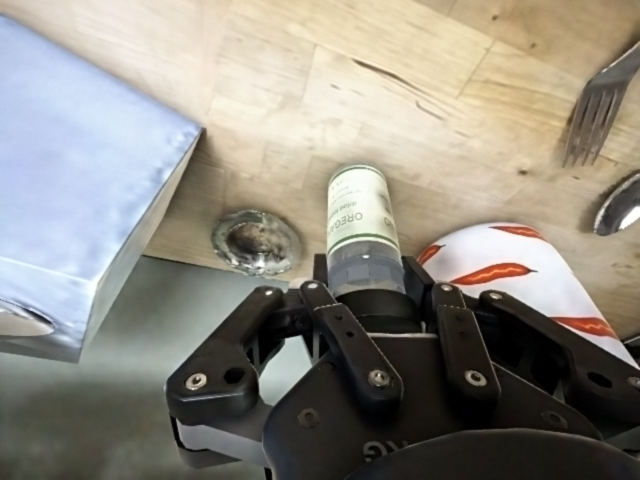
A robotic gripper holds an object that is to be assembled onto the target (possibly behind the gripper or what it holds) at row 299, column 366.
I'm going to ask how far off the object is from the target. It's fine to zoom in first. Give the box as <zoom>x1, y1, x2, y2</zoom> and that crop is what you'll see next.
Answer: <zoom>310, 210, 470, 370</zoom>
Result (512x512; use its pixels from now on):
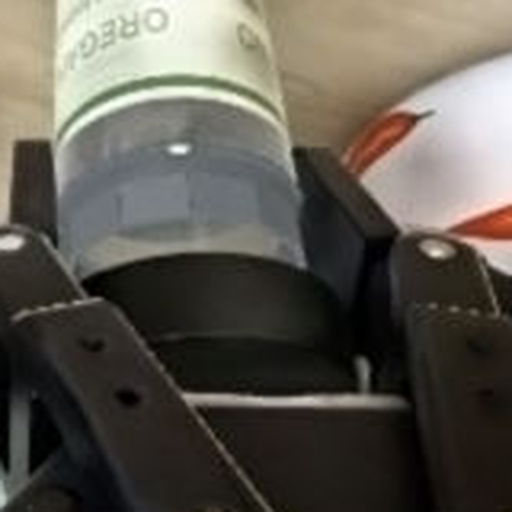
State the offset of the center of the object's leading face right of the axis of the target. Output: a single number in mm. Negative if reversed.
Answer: 0.3
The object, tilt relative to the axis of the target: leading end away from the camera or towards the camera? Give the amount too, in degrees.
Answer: 1 degree towards
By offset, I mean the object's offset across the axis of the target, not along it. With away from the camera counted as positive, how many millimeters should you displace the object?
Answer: 3.5 mm
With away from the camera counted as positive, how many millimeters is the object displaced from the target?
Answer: -3.5 mm
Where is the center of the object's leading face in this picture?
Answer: (188, 330)
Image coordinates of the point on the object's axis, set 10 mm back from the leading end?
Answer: (196, 388)
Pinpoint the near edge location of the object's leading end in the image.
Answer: (180, 251)
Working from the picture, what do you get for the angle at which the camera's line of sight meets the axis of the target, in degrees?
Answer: 60
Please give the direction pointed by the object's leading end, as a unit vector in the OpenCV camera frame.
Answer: [0.00, -0.75, 0.66]
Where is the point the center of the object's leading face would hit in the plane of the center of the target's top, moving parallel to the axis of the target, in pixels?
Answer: (182, 275)
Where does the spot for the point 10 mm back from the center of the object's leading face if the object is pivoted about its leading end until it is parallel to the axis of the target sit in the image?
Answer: (195, 387)
